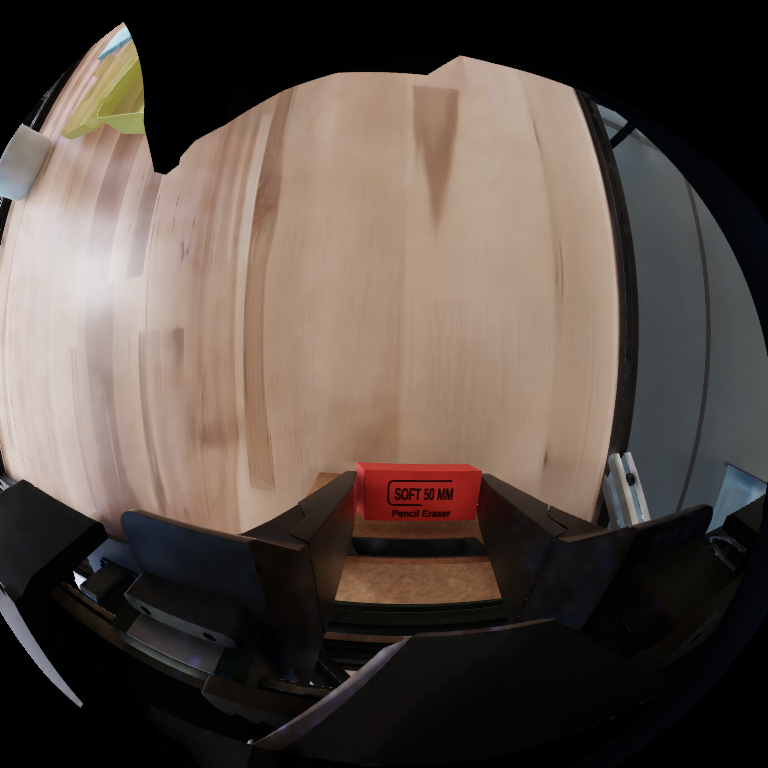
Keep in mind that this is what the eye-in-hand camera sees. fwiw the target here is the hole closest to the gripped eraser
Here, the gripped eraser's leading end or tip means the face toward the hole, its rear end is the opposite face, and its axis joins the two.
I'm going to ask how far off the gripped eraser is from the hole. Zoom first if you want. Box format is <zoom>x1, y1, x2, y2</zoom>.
<zoom>280, 360, 530, 610</zoom>
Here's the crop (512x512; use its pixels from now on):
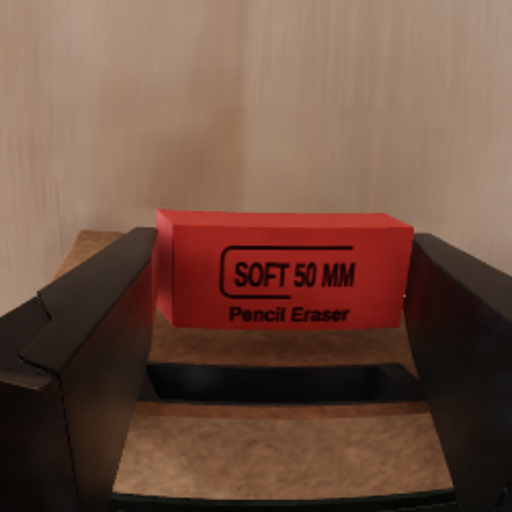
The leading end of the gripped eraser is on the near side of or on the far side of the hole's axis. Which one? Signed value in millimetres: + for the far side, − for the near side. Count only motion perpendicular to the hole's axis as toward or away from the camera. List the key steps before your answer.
Leading end at (276,320), hole at (275,385)
Gap along the axis ≈ 8.6 mm
Pushed straight in, it lands at (273,359)
Its miss has a component of 26.3 px to the far side
Scale that way ≈ 3.09 px/mm
Offset = 26.3 / 3.09 = 8.5 mm
Final answer: +8.5
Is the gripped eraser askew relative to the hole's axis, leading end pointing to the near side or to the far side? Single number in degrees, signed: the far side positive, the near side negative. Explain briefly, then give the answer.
If it were straight, the gripped eraser would be seen about 59° from end-on
It's seen about 58° from end-on
Its rear end leans 59 - 58 = 1° to the near side, so its leading end points to the far side
Final answer: +1
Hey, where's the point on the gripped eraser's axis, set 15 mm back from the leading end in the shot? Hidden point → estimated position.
(282,247)
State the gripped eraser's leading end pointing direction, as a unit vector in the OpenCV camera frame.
[-0.03, 0.99, 0.13]
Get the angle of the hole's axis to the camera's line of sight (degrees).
54 degrees
